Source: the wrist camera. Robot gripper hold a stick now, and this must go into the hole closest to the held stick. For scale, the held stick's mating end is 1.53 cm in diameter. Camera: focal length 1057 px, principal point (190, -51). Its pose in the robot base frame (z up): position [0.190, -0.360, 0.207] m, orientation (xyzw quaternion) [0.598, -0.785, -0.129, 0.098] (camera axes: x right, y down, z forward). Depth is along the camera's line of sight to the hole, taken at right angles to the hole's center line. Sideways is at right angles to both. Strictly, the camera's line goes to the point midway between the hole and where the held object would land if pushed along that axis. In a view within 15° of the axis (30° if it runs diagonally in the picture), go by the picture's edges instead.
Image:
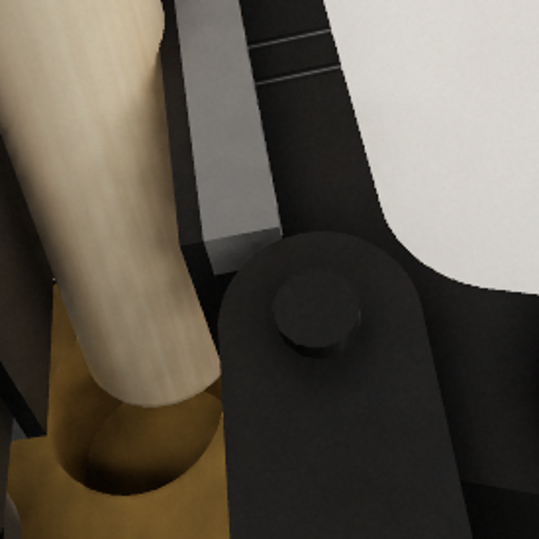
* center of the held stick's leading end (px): (164, 346)
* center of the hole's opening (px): (133, 398)
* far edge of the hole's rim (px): (101, 324)
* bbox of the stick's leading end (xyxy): [89, 287, 240, 414]
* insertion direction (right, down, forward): [0.18, 0.73, 0.66]
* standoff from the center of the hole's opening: 10 mm
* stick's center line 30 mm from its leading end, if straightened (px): (88, 161)
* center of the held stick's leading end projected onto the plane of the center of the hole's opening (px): (183, 391)
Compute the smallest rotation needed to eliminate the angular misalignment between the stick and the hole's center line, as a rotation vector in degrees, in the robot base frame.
[-1, -13, 0]
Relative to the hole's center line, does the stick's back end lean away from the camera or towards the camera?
away
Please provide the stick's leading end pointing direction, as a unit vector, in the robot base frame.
[-0.98, 0.07, -0.17]
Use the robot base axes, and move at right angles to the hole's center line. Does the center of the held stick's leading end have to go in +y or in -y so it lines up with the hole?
+y
